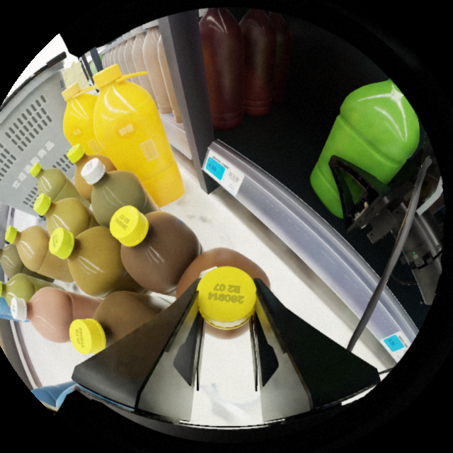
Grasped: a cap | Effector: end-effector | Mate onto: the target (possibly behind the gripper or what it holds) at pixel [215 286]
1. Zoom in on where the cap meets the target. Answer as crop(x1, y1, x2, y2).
crop(190, 230, 320, 360)
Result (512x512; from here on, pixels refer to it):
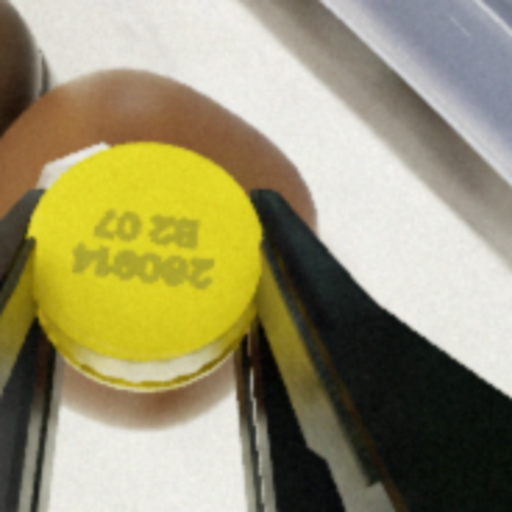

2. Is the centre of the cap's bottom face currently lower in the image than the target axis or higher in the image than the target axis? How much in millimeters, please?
Lower, 10 mm

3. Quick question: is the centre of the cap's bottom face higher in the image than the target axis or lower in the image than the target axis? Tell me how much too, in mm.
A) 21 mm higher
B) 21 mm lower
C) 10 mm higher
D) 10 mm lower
D

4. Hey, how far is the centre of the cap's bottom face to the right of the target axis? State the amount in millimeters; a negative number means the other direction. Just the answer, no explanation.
8

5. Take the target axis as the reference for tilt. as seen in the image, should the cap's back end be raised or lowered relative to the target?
it should be lowered.

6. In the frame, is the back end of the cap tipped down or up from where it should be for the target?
up
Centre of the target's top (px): (99, 220)
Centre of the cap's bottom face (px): (146, 283)
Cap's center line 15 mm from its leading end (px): (144, 249)
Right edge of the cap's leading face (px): (257, 282)
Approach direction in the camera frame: [0.05, 0.42, 0.90]
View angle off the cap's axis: 17°

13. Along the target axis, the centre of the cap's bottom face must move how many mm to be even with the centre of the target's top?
Unclear from nearly end-on: about 0 to 12 mm. A side view would settle it.
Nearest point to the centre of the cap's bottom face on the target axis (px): (93, 215)
